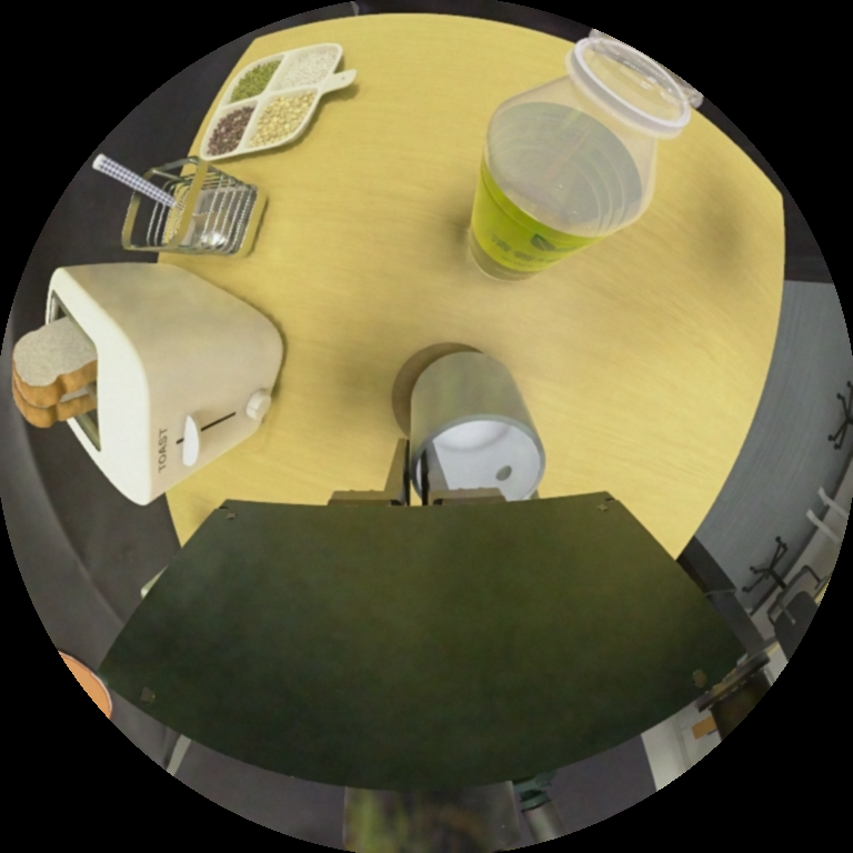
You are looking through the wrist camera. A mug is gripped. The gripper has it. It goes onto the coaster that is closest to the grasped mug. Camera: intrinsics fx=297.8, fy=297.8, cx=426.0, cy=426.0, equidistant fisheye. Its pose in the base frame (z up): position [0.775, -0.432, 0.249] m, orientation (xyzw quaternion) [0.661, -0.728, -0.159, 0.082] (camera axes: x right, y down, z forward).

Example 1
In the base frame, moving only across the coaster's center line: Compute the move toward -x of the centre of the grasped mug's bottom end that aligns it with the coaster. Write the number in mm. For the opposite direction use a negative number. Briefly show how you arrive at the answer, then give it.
Move to the right ≈ -13.6 mm, along [-0.05, -1.00, 0.00]
Move further from the camera ≈ 1.5 mm, along [-1.00, 0.05, 0.00]
x: -13.6 × -0.05 + 1.5 × -1.0 = -0.8 mm
So: 0.8

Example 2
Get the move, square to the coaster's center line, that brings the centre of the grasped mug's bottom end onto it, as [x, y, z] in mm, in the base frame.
[-0.9, 13.6, 0.0]

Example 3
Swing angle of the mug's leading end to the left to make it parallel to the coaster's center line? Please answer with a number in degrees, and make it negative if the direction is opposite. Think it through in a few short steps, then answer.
Leading end at [466, 403]
50 mm back along its center line: [472, 437]
If it were straight, that would be at [468, 423]
The difference has a component of 3.7 px to the right
At about 1.51 px/mm, that's 3.7 / 1.51 = 2.5 mm
Its rear end leans asin(2.5 / 50) = 3° that way, so its leading end points to the left
So: -3

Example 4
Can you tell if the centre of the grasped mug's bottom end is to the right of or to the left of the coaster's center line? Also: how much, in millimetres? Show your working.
Leading end at [466, 403], coaster at [449, 402]
Gap along the axis ≈ 11.6 mm
Pushed straight on, it lands at [465, 399]
Its miss has a component of 15.9 px to the right
Scale that way ≈ 1.17 px/mm
Offset = 15.9 / 1.17 = 13.6 mm
So: 13.6 mm right

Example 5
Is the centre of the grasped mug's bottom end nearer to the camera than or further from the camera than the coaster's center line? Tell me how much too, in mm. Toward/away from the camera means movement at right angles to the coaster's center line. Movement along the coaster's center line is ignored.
1.5 mm nearer

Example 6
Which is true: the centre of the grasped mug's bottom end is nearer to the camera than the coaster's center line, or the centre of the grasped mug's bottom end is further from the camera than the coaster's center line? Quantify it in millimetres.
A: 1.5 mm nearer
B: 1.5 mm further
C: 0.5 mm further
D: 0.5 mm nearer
A

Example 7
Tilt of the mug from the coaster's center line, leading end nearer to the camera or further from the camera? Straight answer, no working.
nearer

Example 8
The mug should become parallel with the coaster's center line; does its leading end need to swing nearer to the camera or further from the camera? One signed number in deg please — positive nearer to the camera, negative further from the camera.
-11

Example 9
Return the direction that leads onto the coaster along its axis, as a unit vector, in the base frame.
[0.00, 0.00, -1.00]

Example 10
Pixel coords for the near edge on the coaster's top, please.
[446, 342]

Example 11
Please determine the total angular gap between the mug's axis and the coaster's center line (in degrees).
12
